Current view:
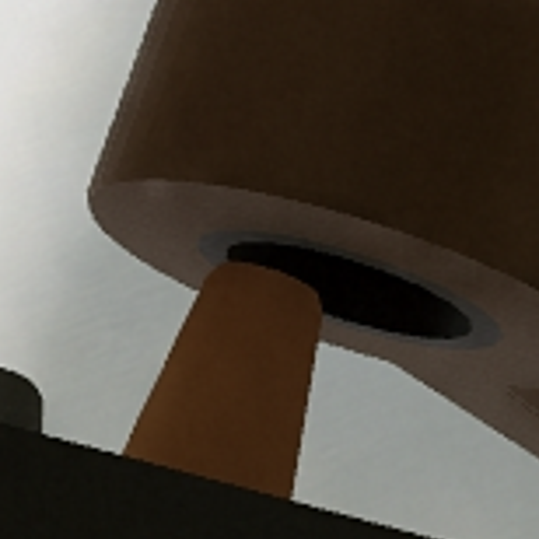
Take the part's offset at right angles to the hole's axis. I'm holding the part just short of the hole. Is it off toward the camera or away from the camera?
It's off toward the camera.

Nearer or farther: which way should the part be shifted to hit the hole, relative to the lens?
Farther

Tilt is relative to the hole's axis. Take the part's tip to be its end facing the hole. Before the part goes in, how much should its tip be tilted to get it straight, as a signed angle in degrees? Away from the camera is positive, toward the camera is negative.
-2°

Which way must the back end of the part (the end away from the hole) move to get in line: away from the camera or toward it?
Away from the camera

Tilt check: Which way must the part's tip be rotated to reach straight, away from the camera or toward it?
The tip must be rotated 2° toward the camera.

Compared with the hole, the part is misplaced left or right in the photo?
Left
